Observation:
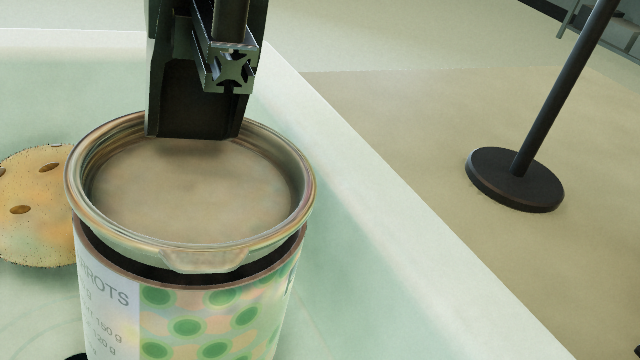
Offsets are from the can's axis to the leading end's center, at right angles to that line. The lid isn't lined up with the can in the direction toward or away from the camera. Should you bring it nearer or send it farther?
Nearer
